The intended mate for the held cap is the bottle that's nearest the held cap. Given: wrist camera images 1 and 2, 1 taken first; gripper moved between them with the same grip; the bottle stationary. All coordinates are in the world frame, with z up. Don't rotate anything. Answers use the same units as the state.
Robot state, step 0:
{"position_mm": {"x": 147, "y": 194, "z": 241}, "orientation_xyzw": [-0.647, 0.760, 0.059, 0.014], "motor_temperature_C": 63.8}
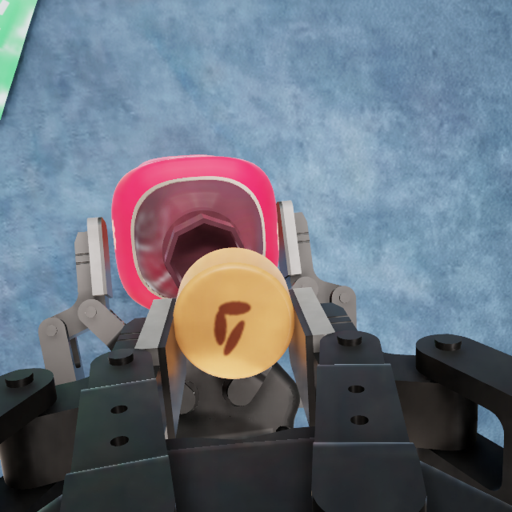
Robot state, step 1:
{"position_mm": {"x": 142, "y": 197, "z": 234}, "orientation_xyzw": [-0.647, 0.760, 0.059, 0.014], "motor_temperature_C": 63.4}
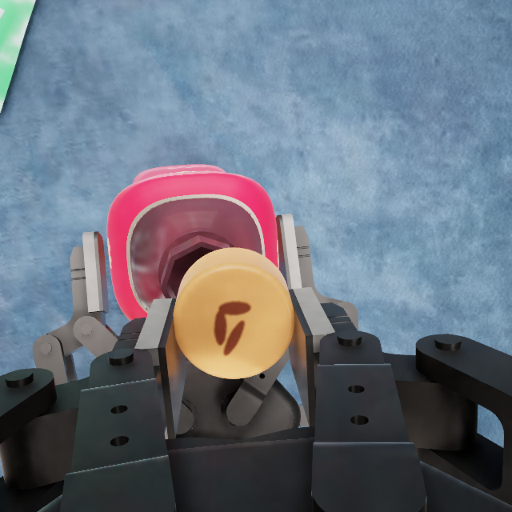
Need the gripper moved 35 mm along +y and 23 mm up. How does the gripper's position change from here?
{"x": 0, "y": 35, "z": 23}

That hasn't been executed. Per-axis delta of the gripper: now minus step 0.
{"x": -5, "y": 3, "z": -7}
